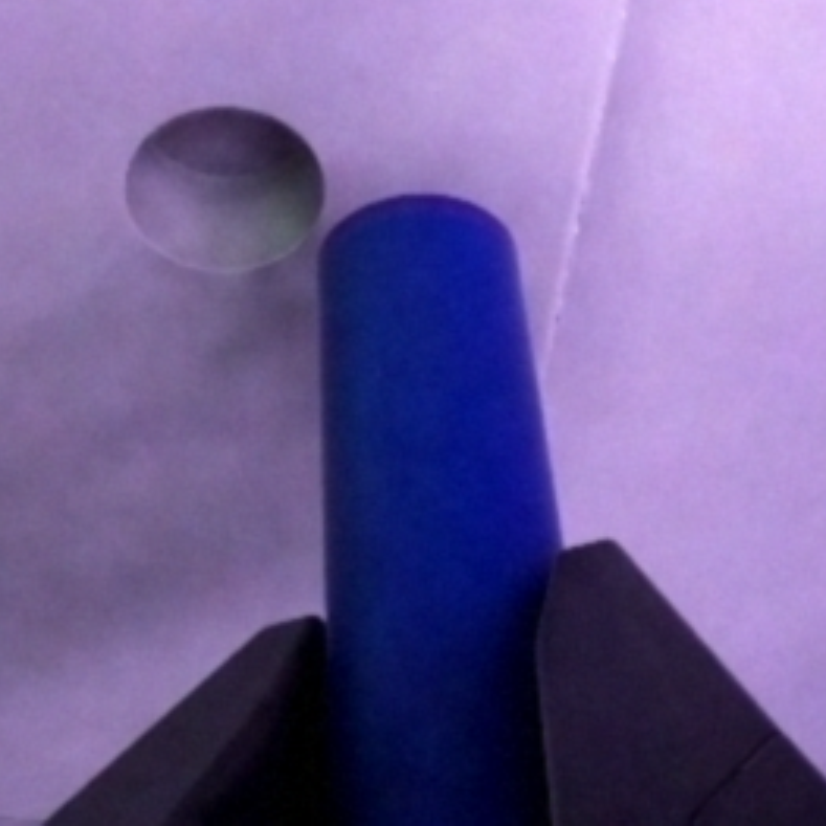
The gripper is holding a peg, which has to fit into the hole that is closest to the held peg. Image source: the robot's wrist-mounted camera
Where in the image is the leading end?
[416, 263]
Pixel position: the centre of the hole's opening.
[224, 192]
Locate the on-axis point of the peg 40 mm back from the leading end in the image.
[461, 762]
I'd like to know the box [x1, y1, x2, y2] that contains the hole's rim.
[126, 109, 322, 271]
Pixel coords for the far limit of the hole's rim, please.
[228, 271]
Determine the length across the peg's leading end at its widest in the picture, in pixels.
204 px
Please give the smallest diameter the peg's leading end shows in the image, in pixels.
143 px
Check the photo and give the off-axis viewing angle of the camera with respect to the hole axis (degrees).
37°
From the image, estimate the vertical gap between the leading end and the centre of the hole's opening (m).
0.0126 m
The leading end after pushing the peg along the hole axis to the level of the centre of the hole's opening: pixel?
[407, 167]
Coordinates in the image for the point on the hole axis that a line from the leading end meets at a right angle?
[219, 289]
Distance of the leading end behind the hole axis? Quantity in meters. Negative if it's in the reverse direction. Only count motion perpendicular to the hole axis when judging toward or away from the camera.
-0.0020
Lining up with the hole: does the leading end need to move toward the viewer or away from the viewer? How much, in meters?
Away, 0.0020 m
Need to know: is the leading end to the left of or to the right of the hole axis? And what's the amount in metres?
Right, 0.0156 m
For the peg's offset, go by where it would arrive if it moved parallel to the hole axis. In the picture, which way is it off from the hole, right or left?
right
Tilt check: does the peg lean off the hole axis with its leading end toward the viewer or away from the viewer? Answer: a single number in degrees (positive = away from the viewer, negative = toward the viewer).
-8
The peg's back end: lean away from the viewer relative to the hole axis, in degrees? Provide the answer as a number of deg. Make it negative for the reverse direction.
+8
